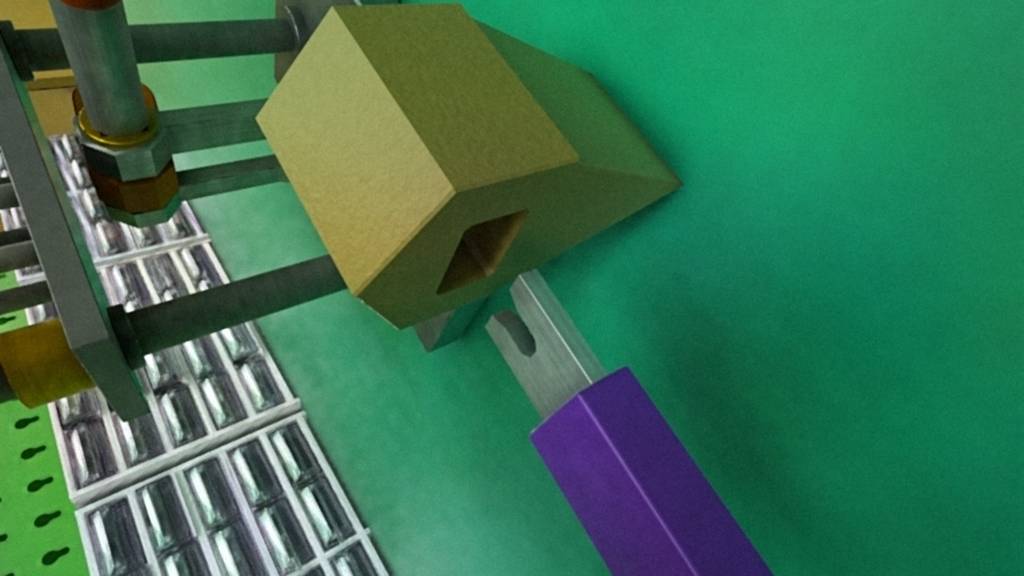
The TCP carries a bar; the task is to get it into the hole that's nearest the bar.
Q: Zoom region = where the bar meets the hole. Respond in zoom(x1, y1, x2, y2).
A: zoom(310, 86, 800, 576)
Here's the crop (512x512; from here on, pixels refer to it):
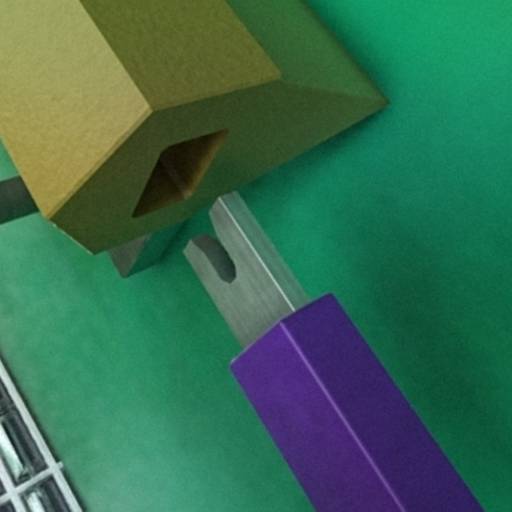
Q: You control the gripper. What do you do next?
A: It's lined up and straight, so push it straight in.
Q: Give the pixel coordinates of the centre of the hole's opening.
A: [178, 175]
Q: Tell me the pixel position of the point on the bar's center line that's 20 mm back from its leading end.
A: [273, 323]
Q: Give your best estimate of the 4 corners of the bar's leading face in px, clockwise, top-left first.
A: [217, 196], [237, 189], [199, 244], [181, 251]
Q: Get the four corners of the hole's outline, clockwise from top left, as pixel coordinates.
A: [163, 147], [232, 126], [190, 197], [129, 220]
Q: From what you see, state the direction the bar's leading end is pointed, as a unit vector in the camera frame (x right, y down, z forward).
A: [-0.52, -0.79, 0.31]
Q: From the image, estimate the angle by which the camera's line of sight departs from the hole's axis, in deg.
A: 68.0
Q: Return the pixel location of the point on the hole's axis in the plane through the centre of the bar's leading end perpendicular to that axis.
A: [208, 222]
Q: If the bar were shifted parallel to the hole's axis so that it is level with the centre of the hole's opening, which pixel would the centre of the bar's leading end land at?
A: [177, 175]
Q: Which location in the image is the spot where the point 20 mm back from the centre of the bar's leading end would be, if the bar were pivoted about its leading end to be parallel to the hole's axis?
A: [273, 323]
